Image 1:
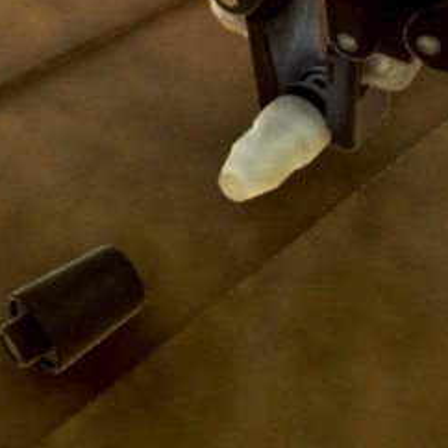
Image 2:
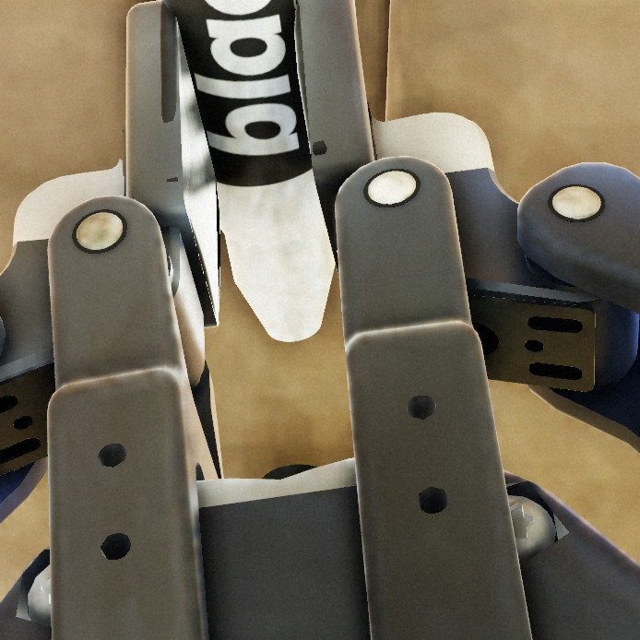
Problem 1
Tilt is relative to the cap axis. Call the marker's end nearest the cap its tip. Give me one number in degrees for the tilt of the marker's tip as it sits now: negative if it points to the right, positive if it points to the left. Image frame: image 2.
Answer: -10.3°

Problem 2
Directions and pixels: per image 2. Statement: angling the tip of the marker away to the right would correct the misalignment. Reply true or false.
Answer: false

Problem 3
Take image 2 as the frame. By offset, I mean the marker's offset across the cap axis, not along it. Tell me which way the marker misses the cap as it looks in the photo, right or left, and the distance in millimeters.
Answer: Left, 3 millimeters

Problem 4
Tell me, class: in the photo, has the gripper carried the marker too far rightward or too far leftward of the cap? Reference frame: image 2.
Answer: It has carried it too far leftward.

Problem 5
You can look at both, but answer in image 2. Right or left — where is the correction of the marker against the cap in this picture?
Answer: Right

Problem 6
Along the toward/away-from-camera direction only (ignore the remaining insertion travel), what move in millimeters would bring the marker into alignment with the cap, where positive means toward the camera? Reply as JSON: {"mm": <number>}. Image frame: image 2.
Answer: {"mm": -3}

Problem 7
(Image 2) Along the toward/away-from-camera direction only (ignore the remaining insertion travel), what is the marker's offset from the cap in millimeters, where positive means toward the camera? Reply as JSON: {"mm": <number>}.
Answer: {"mm": 3}

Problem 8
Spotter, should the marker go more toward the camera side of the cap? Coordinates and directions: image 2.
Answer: No

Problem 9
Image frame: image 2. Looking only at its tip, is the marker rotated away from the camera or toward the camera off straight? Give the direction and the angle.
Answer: Away from the camera, 2.2°

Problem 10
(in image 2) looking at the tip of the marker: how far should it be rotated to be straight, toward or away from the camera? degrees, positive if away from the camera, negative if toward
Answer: -2.2°
